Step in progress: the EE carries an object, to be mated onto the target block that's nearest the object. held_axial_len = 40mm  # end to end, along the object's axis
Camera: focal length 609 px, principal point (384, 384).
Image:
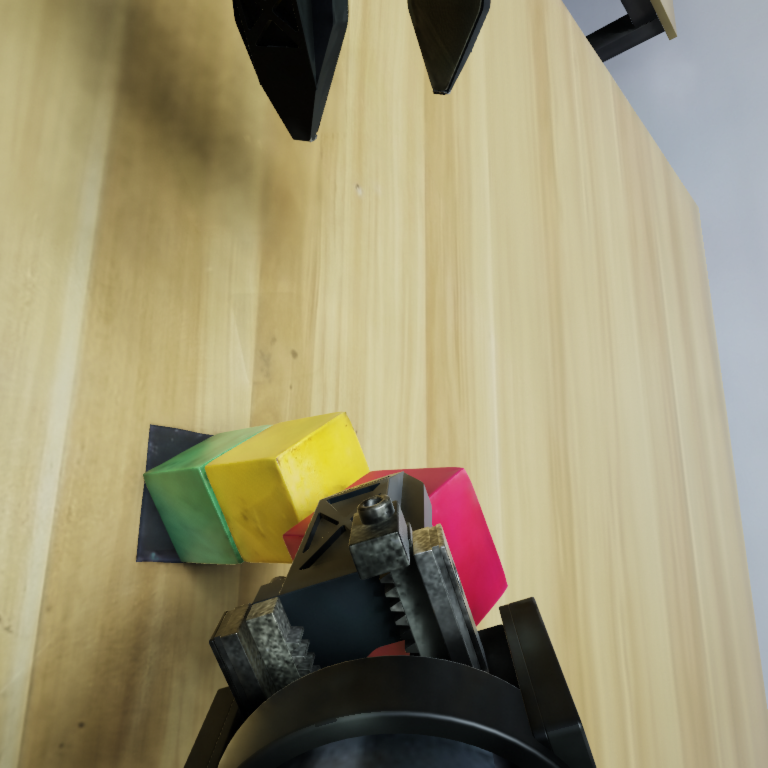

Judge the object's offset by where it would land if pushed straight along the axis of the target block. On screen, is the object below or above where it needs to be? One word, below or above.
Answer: below
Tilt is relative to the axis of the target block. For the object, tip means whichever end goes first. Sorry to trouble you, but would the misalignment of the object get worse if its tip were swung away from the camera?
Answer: Yes
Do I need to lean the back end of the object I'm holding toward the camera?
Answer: No.
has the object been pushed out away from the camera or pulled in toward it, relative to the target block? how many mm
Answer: pulled in toward the camera, 5.6 mm
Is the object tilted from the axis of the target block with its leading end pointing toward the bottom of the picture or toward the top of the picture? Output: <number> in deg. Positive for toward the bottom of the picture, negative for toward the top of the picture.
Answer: -3
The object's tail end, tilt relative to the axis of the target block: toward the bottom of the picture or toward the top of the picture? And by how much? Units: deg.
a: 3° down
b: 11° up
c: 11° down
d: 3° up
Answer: a
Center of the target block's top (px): (334, 483)
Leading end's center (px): (351, 556)
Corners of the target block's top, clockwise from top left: (272, 457), (347, 408), (385, 505), (319, 567)
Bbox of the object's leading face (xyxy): [280, 469, 410, 652]
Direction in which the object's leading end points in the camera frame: [-0.70, 0.12, 0.71]
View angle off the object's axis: 42°
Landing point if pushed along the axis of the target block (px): (322, 555)
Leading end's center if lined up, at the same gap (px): (362, 481)
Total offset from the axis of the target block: 23.6 mm
